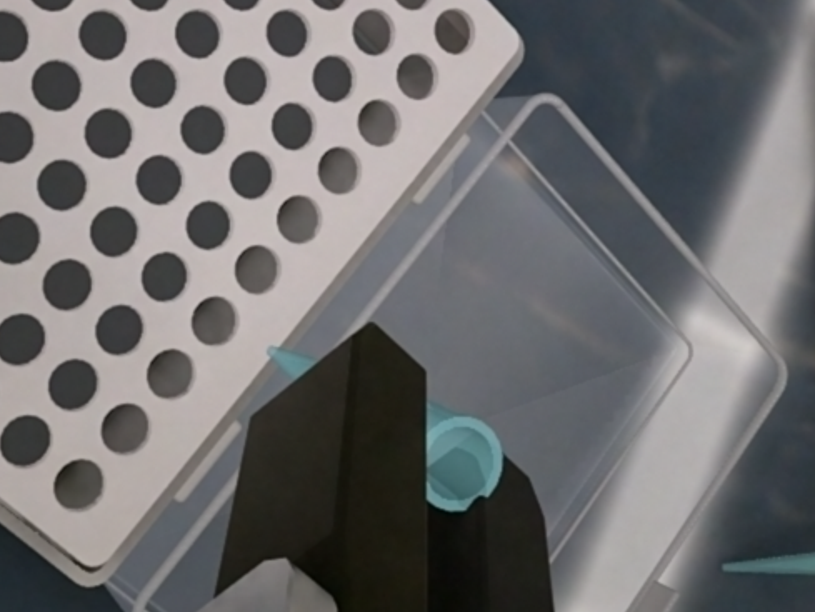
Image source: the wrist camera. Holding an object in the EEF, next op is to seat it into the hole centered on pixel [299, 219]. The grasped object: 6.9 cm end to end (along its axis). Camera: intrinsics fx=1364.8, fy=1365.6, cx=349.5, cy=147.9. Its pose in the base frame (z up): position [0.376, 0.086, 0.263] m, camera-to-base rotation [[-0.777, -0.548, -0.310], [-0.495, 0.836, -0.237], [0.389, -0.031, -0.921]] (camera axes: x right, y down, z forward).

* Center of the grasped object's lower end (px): (271, 351)
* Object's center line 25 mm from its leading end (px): (323, 381)
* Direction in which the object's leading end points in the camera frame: [-0.32, -0.02, 0.95]
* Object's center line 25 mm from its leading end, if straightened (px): (336, 371)
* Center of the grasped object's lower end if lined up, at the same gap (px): (334, 221)
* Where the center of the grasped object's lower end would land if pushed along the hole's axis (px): (240, 341)

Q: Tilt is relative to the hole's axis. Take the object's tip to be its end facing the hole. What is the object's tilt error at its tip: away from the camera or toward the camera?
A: The tip is off by 3° away from the camera.

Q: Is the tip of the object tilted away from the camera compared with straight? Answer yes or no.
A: yes

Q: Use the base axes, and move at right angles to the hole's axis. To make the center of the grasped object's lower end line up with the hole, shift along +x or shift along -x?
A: +x

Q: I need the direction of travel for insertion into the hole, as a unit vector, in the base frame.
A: [0.00, 0.00, -1.00]

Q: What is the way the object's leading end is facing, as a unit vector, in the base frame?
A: [-0.03, -0.08, -1.00]

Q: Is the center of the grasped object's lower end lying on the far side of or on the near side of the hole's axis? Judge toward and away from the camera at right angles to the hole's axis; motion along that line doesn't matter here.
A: Near side

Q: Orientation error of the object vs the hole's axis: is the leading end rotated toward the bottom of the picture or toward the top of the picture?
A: Up

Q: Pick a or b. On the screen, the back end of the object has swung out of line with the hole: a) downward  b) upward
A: a
